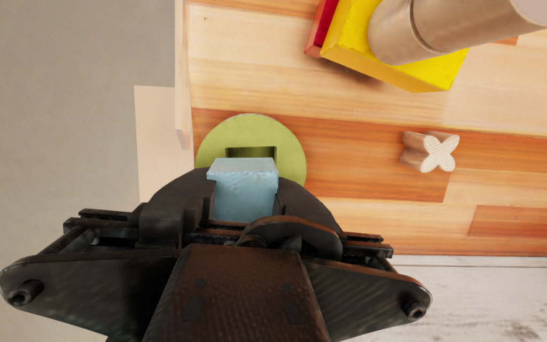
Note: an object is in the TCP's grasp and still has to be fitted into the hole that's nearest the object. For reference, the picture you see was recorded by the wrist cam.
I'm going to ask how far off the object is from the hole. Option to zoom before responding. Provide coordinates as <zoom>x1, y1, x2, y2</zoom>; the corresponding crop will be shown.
<zoom>190, 110, 310, 230</zoom>
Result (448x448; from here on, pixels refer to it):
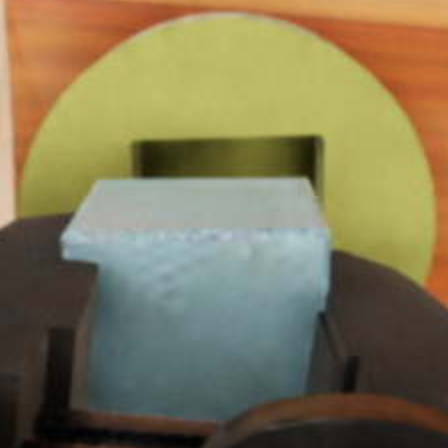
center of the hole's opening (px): [230, 232]
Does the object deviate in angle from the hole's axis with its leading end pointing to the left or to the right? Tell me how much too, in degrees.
0.5 deg left
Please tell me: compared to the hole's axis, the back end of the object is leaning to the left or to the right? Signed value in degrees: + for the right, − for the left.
0.5
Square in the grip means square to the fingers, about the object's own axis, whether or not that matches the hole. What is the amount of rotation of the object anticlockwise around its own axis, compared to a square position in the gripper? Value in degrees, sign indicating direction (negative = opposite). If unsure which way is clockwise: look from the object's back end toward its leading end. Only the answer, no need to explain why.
7.4
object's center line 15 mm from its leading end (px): [202, 319]
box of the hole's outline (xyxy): [130, 134, 324, 327]
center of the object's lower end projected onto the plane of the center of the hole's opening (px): [208, 227]
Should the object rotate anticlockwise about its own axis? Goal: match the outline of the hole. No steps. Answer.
yes
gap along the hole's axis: 27.4 mm
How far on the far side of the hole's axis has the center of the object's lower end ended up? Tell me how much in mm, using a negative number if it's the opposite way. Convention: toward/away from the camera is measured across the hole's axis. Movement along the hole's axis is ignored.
-0.8
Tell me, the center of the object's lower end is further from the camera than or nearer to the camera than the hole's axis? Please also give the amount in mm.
0.8 mm nearer
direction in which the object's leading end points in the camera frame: [-0.10, -0.27, 0.96]
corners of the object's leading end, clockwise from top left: [95, 175], [309, 176], [304, 376], [104, 380]
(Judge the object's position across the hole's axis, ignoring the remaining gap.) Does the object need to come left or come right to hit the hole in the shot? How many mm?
Right, 3.8 mm
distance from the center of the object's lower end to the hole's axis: 3.9 mm
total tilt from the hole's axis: 0.5 deg
